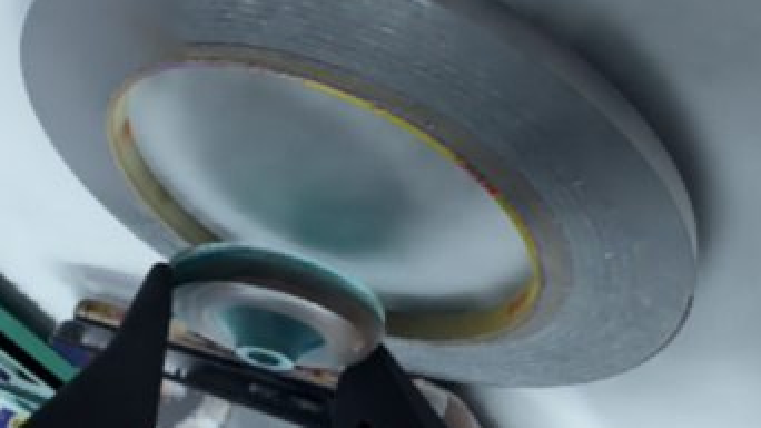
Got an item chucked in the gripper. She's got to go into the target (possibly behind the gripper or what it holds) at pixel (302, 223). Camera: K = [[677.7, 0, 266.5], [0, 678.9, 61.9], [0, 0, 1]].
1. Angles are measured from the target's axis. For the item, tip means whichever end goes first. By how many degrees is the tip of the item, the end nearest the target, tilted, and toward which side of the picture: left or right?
10.7° to the left
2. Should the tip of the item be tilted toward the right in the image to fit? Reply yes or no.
yes
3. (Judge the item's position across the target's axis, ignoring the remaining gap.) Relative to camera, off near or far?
Far
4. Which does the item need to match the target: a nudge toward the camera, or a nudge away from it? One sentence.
It needs a nudge toward the camera.
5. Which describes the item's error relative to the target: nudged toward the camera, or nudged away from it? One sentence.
It's nudged away from the camera.
